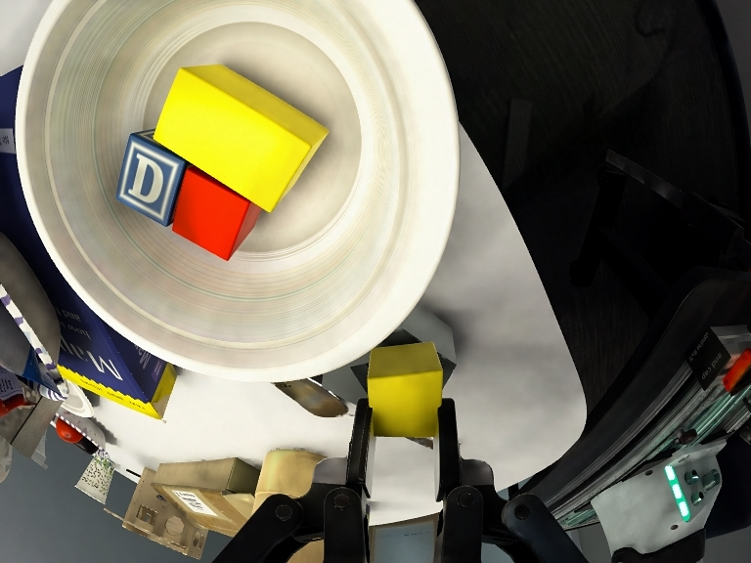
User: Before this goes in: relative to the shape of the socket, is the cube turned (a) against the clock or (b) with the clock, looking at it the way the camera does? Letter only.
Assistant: b
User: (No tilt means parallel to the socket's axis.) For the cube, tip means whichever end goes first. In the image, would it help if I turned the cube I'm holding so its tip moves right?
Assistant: Yes
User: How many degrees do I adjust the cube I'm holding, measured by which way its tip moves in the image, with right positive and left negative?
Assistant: 2°
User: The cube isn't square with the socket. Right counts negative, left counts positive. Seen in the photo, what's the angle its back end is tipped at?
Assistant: -2°
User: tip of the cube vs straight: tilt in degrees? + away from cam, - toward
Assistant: +25°
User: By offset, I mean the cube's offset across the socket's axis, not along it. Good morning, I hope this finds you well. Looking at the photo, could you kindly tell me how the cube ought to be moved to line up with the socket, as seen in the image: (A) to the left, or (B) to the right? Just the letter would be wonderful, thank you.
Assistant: A
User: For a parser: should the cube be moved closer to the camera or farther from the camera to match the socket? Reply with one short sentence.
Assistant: It should be moved farther from the camera.
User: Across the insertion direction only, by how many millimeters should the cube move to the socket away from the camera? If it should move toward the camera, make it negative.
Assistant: +18.4 mm
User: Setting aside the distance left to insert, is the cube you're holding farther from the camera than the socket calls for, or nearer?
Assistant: Nearer
